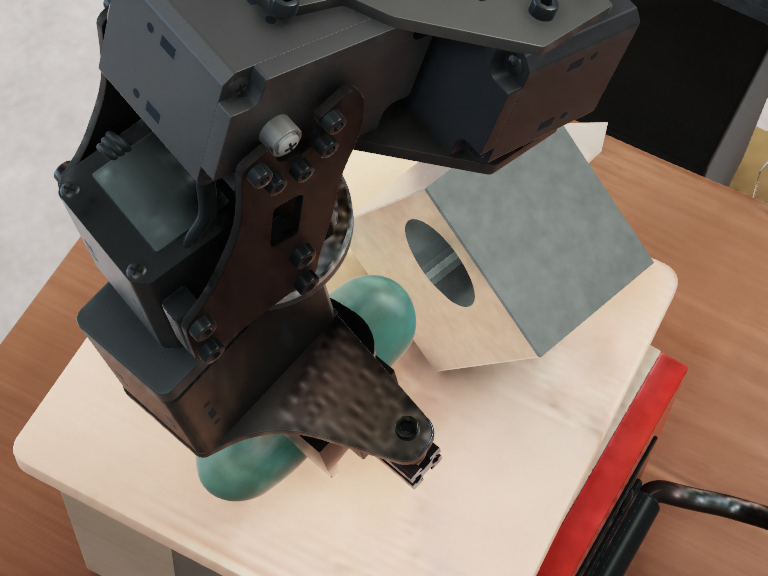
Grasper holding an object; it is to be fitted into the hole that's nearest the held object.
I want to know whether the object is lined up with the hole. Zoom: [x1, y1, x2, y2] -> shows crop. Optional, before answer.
[100, 130, 530, 560]
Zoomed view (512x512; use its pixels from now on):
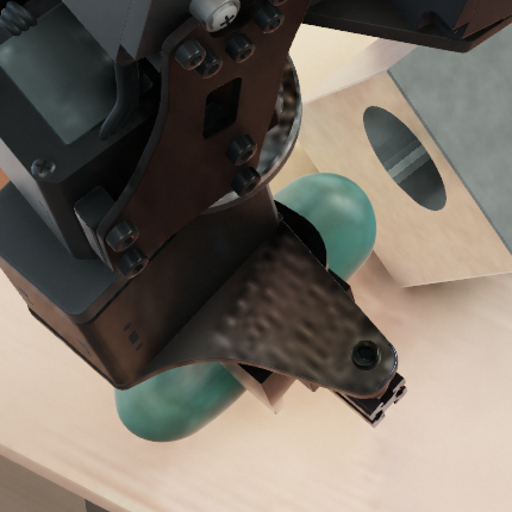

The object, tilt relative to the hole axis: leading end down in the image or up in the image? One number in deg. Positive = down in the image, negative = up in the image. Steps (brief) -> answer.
Leading end at [359, 187]
50 mm back along its center line: [208, 344]
If it were straight, that would be at [193, 316]
The difference has a component of 30.7 px down in the image
At about 4.49 px/mm, that's 30.7 / 4.49 = 6.8 mm
Its rear end leans asin(6.8 / 50) = 8° that way, so its leading end points up in the image
Answer: -8

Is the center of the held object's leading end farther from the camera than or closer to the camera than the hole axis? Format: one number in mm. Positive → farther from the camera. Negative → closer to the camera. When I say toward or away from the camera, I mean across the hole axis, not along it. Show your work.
Leading end at [359, 187], hole at [404, 158]
Gap along the axis ≈ 11.7 mm
Pushed straight in, it lands at [396, 158]
Its miss has a component of 6.2 px farther from the camera
Scale that way ≈ 1.71 px/mm
Offset = 6.2 / 1.71 = 3.6 mm
Answer: 3.6

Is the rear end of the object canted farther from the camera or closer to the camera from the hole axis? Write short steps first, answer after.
If it were straight, the object would be seen about 68° from end-on
It's seen about 78° from end-on
Its rear end leans 78 - 68 = 10° farther from the camera, so its leading end points closer to the camera
Answer: farther
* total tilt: 13°
